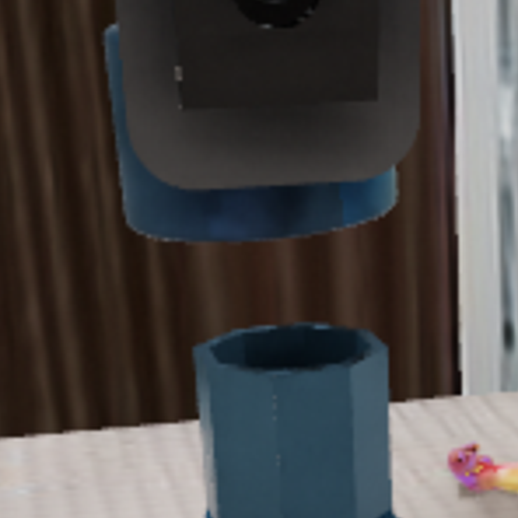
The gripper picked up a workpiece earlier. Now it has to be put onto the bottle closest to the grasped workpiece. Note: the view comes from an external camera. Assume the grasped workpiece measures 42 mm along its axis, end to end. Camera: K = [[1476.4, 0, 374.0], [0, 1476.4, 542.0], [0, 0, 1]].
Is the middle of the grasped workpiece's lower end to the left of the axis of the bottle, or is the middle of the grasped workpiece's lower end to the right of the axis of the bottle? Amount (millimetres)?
Left, 1.6 mm

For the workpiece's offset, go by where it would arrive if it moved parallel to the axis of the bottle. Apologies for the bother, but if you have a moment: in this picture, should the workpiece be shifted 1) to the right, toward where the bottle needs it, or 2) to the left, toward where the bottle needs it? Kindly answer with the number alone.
1

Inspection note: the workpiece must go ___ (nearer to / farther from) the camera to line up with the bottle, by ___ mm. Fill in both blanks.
Farther from, 7.1 mm

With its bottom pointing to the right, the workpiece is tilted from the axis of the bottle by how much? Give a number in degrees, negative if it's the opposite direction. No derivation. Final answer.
1

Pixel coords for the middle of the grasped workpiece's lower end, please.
(263, 215)

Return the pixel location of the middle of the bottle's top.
(288, 346)

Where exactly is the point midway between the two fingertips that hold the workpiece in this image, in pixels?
(254, 61)

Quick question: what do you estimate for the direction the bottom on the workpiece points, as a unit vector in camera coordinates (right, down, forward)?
[0.05, 0.92, 0.39]

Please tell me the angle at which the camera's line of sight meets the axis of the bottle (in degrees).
74°

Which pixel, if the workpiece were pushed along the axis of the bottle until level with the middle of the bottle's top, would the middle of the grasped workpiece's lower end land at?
(273, 367)

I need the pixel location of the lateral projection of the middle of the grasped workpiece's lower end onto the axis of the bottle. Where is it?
(279, 200)
